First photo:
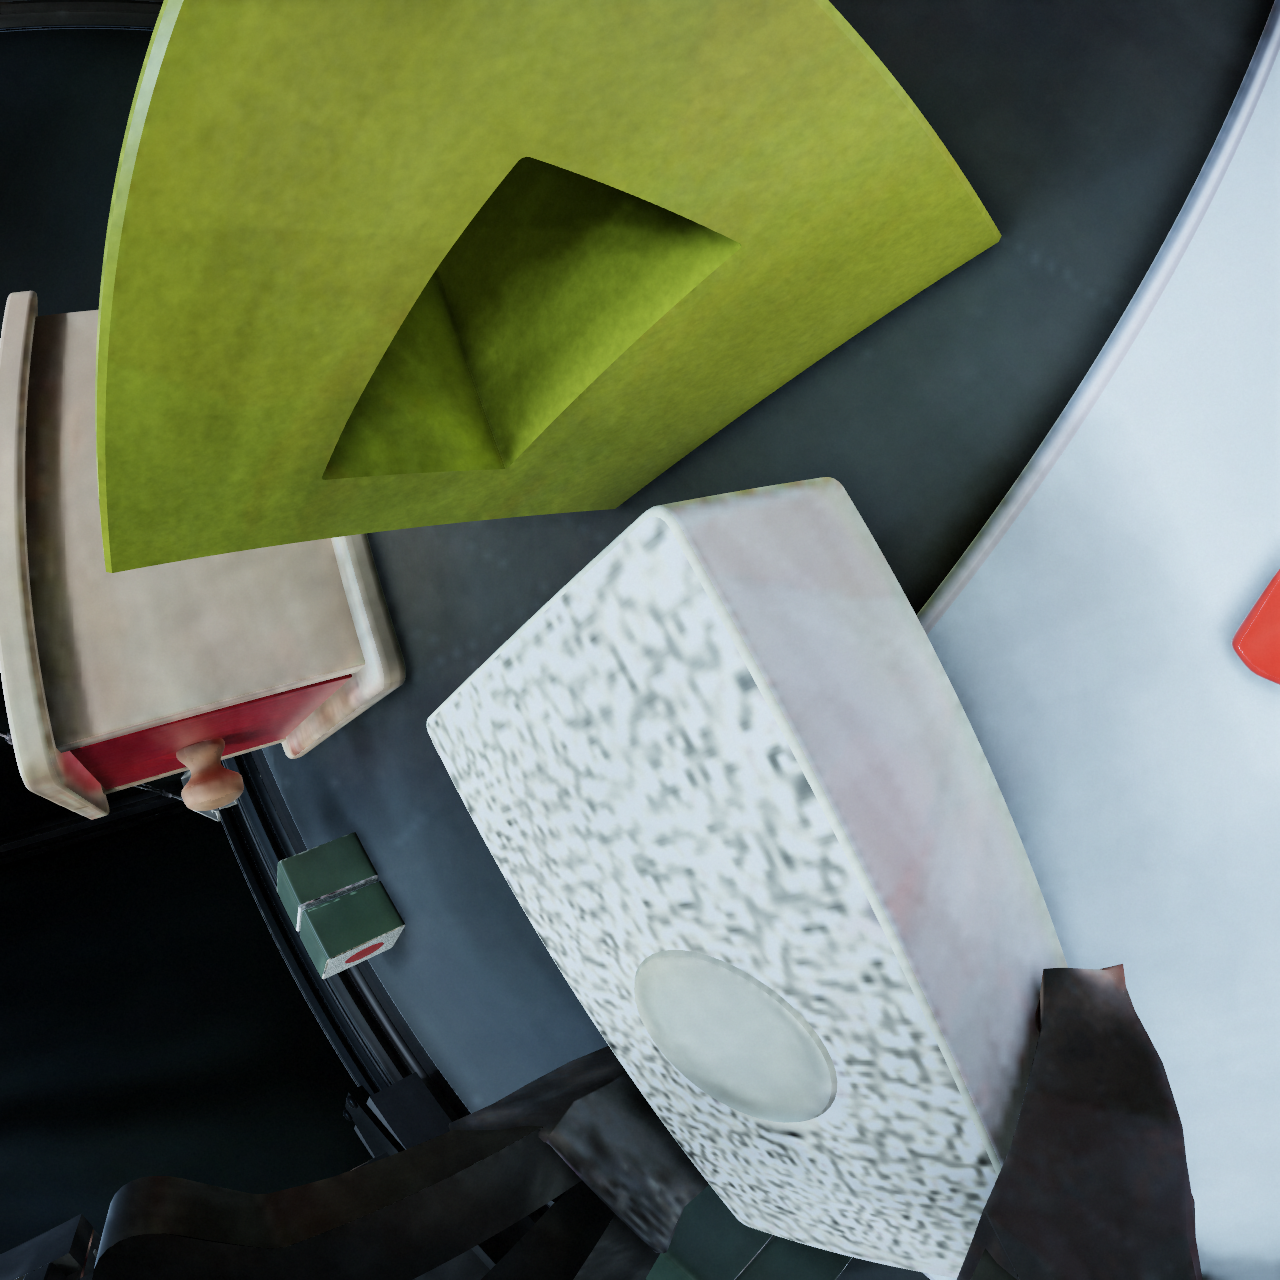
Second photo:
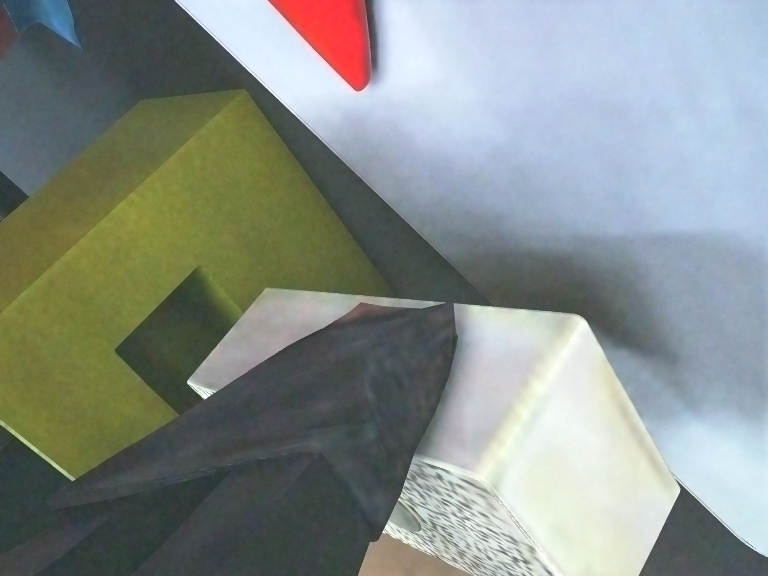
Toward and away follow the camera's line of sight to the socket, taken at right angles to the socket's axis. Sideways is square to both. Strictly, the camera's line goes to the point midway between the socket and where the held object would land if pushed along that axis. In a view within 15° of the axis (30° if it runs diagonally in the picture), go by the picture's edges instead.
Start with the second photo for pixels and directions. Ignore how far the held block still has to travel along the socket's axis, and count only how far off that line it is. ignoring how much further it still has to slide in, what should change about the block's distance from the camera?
make it closer

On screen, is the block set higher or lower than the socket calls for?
higher

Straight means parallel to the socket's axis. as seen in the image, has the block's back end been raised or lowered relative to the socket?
it's been raised.

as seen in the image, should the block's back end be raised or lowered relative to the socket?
it should be lowered.

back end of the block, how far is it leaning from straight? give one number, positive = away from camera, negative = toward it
-4°

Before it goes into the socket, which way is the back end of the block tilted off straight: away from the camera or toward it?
The back end is tilted 4° toward the camera.
